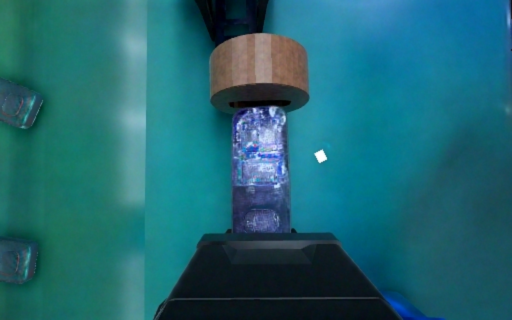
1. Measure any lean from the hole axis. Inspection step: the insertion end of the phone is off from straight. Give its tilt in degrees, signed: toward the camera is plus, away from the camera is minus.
-6°
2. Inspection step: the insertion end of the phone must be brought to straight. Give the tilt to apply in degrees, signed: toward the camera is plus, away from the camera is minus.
6°
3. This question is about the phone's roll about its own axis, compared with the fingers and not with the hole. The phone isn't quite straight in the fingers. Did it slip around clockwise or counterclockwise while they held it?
It slipped around counterclockwise, 9 degrees.
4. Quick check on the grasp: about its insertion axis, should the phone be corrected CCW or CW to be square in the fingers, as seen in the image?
CW
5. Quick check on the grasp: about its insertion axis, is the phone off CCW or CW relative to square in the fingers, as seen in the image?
CCW
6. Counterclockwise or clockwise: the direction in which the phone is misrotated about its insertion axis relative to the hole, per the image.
counterclockwise
